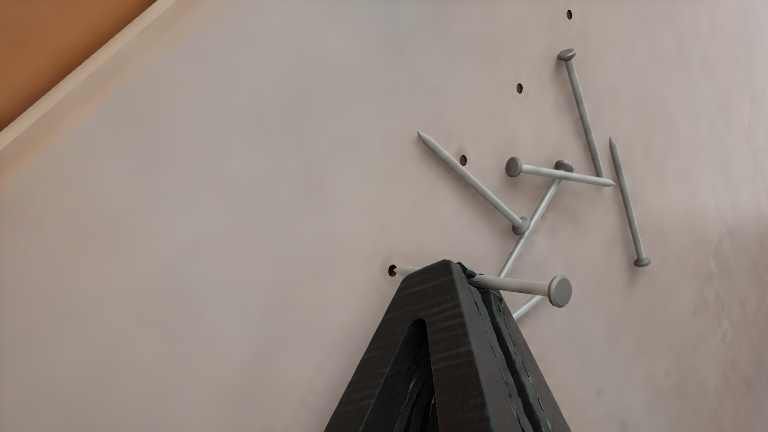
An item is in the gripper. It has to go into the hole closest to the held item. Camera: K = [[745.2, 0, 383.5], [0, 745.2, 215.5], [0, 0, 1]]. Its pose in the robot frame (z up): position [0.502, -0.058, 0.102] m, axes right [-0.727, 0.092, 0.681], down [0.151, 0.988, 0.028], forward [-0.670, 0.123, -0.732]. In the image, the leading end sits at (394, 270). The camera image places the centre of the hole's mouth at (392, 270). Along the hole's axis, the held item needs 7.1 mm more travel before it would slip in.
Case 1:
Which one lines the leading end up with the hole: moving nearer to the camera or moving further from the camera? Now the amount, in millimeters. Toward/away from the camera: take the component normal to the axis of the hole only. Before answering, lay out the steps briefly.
Leading end at (394, 270), hole at (392, 270)
Gap along the axis ≈ 7.1 mm
Pushed straight in, it lands at (368, 267)
Its miss has a component of 24.2 px nearer to the camera
Scale that way ≈ 3.78 px/mm
Offset = 24.2 / 3.78 = 6.4 mm
Answer: Further, 6.4 mm
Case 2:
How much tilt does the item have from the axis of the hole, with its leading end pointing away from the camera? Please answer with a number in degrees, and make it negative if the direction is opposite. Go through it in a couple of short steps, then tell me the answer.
Leading end at (394, 270)
30 mm back along its center line: (518, 286)
If it were straight, that would be at (528, 285)
The difference has a component of 9.7 px nearer to the camera
At about 3.93 px/mm, that's 9.7 / 3.93 = 2.5 mm
Its tail end leans asin(2.5 / 30) = 5° that way, so its leading end points further from the camera
Answer: 5
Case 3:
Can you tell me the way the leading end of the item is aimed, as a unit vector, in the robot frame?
[-0.08, 0.02, -1.00]
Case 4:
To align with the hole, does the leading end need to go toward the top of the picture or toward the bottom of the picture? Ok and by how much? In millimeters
Down, 0.2 mm
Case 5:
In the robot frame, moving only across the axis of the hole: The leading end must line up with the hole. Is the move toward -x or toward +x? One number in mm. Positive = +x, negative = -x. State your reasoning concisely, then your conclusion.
Move toward the bottom of the picture ≈ 0.2 mm, along [0.28, 0.96, 0.00]
Move further from the camera ≈ 6.4 mm, along [-0.96, 0.28, 0.00]
x: 0.2 × 0.28 + 6.4 × -0.96 = -6.1 mm
Answer: -6.1
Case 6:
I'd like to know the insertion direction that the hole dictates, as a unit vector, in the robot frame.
[0.00, 0.00, -1.00]
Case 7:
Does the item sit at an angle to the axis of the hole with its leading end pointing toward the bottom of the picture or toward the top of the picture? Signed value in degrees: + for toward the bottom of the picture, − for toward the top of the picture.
0
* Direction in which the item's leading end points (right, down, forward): [-0.62, -0.02, 0.79]
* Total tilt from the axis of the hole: 5 degrees
